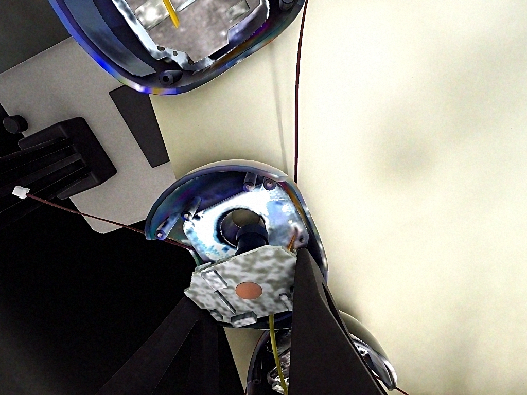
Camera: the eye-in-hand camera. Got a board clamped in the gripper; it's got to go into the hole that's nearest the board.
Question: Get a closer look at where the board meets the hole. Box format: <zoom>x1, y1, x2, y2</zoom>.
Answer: <zoom>150, 180, 310, 340</zoom>
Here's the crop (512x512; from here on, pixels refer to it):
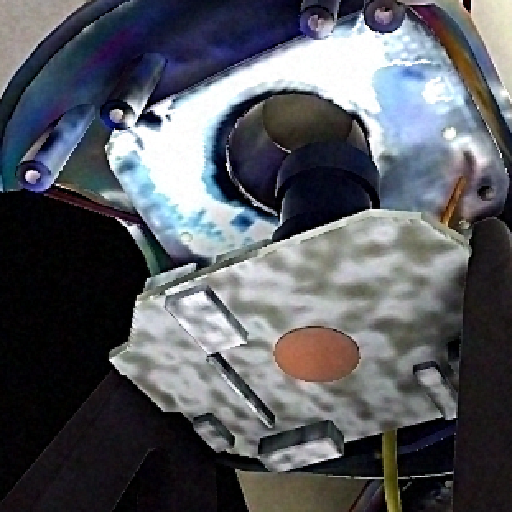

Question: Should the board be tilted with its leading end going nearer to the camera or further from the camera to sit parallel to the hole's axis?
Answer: Further

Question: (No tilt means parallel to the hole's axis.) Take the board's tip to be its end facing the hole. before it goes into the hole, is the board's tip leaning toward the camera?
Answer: yes

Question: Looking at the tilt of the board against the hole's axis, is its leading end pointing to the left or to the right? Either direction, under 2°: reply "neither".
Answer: Left
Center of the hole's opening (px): [298, 159]
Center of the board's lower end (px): [329, 178]
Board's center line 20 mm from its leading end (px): [322, 275]
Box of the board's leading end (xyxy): [278, 139, 379, 214]
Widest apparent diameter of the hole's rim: 147 px
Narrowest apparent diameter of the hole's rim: 124 px
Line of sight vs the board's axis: 43°
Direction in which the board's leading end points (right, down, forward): [0.02, -0.57, 0.82]
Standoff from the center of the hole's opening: 5.2 mm
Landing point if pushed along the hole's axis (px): [331, 160]
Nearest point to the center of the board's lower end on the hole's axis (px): [295, 176]
